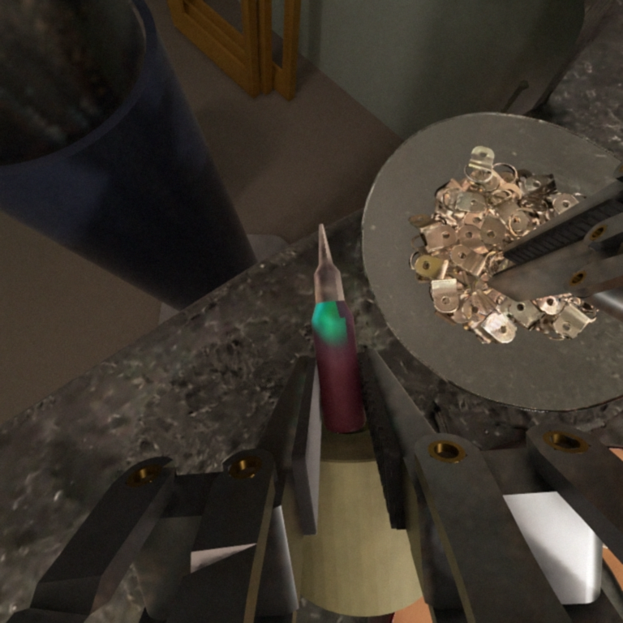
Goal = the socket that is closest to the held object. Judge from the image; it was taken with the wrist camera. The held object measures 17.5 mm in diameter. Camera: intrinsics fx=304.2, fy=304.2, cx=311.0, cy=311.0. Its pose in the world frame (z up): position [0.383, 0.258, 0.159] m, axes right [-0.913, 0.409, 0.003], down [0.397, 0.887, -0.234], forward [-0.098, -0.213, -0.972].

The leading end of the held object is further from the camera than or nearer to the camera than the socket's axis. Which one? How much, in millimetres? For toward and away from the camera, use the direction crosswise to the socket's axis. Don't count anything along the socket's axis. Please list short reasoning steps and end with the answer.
Leading end at [344, 425], socket at [348, 425]
Gap along the axis ≈ 3.2 mm
Pushed straight in, it lands at [345, 433]
Its miss has a component of 7.6 px nearer to the camera
Scale that way ≈ 0.86 px/mm
Offset = 7.6 / 0.86 = 8.8 mm
Answer: nearer, 8.8 mm
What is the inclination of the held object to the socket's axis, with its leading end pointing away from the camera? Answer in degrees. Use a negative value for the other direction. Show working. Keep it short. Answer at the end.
If it were straight, the held object would be seen about 71° from end-on
It's seen about 71° from end-on
Its rear end leans 71 - 71 = 0°
Answer: 0
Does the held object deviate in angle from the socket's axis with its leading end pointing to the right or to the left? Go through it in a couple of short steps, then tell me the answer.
Leading end at [344, 425]
50 mm back along its center line: [330, 304]
If it were straight, that would be at [337, 304]
The difference has a component of 6.6 px to the left
At about 2.41 px/mm, that's 6.6 / 2.41 = 2.7 mm
Its rear end leans asin(2.7 / 50) = 3° that way, so its leading end points to the right
Answer: right
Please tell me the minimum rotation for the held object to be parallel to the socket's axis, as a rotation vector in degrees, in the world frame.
[-1, 0, -3]
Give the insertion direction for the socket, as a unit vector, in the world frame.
[0.34, 0.92, -0.21]
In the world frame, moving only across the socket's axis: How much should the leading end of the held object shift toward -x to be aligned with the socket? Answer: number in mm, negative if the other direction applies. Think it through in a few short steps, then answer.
Move to the right ≈ 1.5 mm, along [-0.92, 0.37, 0.11]
Move further from the camera ≈ 8.8 mm, along [-0.17, -0.16, -0.97]
x: 1.5 × -0.92 + 8.8 × -0.17 = -2.9 mm
Answer: 2.9
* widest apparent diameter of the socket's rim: 45 px
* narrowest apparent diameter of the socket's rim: 16 px
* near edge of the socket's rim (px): [349, 434]
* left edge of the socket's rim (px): [326, 426]
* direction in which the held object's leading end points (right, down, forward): [0.12, 0.99, -0.04]
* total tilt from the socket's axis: 3°
